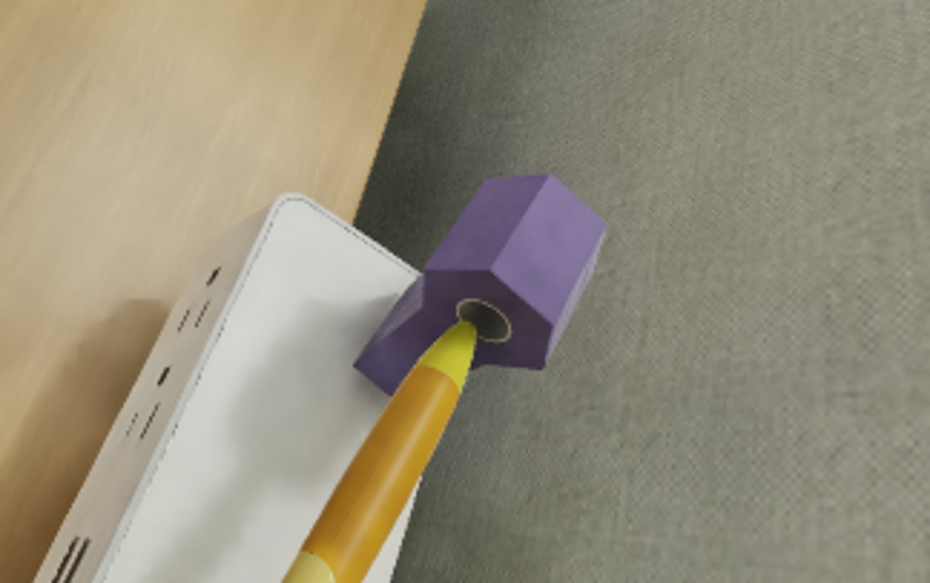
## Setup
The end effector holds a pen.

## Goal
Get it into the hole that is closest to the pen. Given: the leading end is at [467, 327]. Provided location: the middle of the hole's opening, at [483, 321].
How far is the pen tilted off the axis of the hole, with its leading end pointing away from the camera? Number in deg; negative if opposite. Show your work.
If it were straight, the pen would be seen about 57° from end-on
It's seen about 54° from end-on
Its back end leans 57 - 54 = 3° nearer to the camera, so its leading end points further from the camera
=> 3
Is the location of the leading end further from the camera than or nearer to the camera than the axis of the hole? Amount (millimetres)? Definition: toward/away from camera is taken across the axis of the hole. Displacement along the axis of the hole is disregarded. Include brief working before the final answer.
Leading end at [467, 327], hole at [483, 321]
Gap along the axis ≈ 0.9 mm
Pushed straight in, it lands at [469, 324]
Its miss has a component of 10.1 px further from the camera
Scale that way ≈ 2.65 px/mm
Offset = 10.1 / 2.65 = 3.8 mm
=> 3.8 mm further
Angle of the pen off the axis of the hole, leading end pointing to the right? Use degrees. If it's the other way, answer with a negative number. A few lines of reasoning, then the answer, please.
Leading end at [467, 327]
50 mm back along its center line: [348, 537]
If it were straight, that would be at [337, 537]
The difference has a component of 9.4 px to the right
At about 5.95 px/mm, that's 9.4 / 5.95 = 1.6 mm
Its back end leans asin(1.6 / 50) = 2° that way, so its leading end points to the left
=> -2
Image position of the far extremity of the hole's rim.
[475, 333]
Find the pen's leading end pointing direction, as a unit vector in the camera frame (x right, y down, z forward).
[0.42, -0.65, 0.63]
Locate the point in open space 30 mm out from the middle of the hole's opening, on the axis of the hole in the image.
[412, 438]
